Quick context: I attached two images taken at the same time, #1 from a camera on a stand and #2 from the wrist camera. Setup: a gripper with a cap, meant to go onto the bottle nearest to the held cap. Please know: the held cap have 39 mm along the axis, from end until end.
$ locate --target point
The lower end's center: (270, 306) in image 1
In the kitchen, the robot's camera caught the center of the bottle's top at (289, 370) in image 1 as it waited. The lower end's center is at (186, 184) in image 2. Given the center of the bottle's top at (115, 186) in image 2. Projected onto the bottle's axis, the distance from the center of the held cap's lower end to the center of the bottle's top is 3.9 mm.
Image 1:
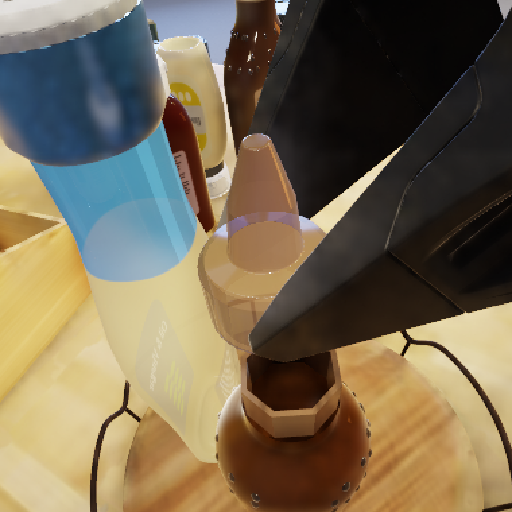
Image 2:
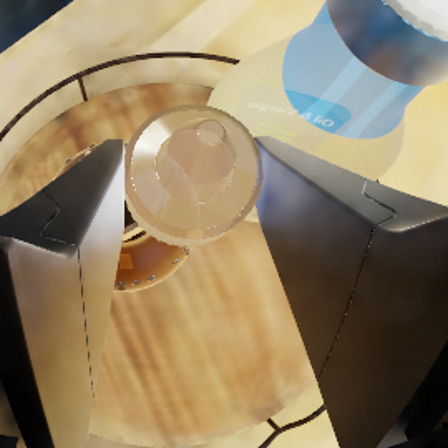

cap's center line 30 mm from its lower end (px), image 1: (260, 193)
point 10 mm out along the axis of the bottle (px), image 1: (288, 346)
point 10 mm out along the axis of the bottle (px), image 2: (113, 176)
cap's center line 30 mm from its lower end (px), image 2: (203, 148)
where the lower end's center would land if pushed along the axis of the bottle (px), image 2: (185, 188)
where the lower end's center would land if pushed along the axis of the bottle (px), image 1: (271, 316)

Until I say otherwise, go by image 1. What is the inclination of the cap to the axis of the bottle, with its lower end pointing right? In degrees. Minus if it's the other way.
0

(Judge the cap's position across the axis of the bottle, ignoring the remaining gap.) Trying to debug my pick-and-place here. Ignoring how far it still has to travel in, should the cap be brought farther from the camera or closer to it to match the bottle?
Closer
